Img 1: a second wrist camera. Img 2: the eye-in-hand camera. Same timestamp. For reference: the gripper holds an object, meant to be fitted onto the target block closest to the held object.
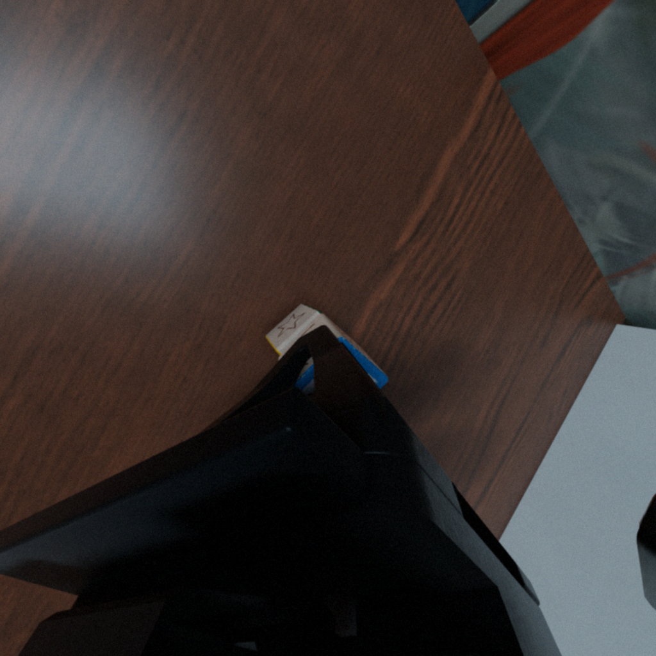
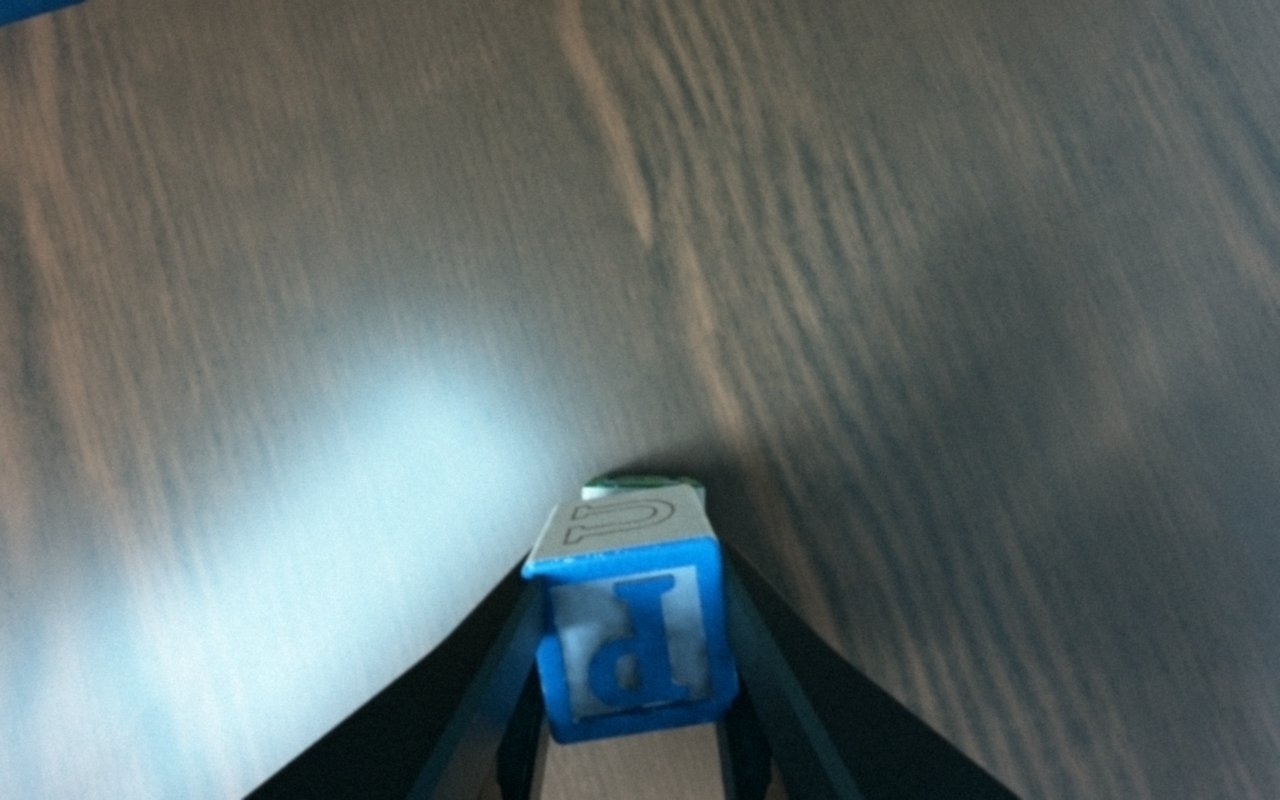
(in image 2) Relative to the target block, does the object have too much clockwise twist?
No.

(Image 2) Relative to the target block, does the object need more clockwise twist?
Yes.

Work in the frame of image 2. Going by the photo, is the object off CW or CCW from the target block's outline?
It's off 9° CCW.

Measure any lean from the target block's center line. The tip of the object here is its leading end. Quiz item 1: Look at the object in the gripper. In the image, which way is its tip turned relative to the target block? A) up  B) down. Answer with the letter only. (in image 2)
A

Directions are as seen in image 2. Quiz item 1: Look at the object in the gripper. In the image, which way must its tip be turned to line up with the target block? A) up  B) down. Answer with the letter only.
B

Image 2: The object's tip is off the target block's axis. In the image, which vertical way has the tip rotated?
Up

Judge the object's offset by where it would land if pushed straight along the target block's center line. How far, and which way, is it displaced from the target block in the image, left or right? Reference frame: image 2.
2.6 mm left

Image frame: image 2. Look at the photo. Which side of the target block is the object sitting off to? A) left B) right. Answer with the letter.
A
